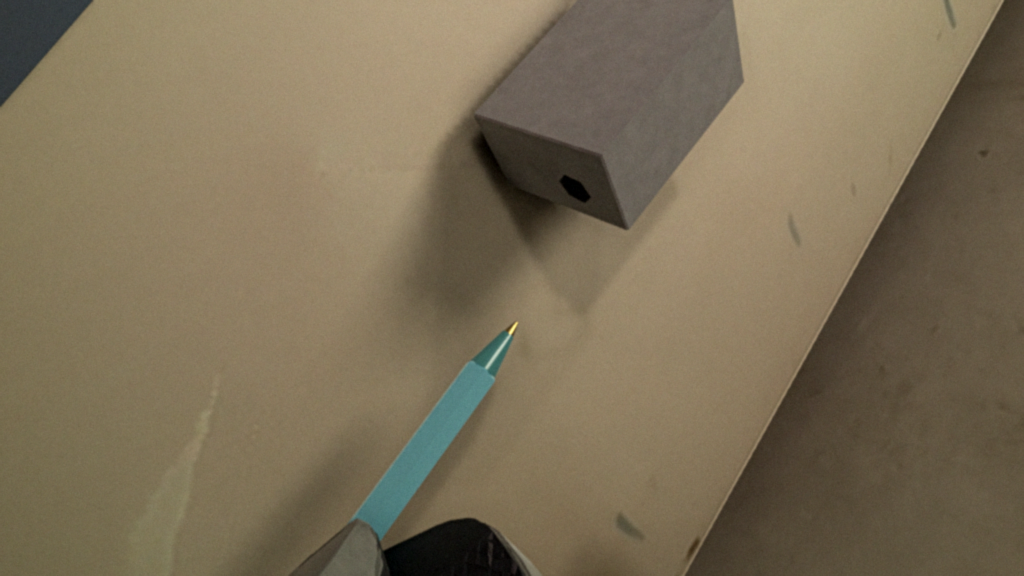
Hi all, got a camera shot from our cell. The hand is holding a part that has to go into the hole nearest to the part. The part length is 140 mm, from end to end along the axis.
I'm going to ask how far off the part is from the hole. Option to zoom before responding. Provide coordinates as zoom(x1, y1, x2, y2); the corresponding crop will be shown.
zoom(310, 80, 710, 480)
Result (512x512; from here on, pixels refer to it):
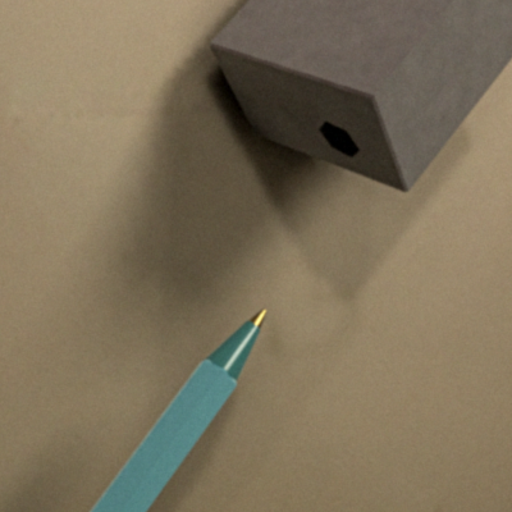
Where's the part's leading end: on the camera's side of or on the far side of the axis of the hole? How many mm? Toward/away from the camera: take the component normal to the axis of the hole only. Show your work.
Leading end at (264, 310), hole at (339, 139)
Gap along the axis ≈ 32.4 mm
Pushed straight in, it lands at (370, 177)
Its miss has a component of 9.2 px away from the camera
Scale that way ≈ 2.32 px/mm
Offset = 9.2 / 2.32 = 4.0 mm
Answer: Far side, 4.0 mm
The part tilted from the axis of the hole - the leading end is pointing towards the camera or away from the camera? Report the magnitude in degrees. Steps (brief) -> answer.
If it were straight, the part would be seen about 76° from end-on
It's seen about 72° from end-on
Its tail end leans 76 - 72 = 4° towards the camera, so its leading end points away from the camera
Answer: Away, 4 degrees
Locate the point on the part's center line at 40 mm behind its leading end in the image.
(124, 502)
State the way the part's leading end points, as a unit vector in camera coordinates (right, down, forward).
[0.56, -0.75, 0.34]
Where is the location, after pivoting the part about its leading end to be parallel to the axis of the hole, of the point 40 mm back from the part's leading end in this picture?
(116, 496)
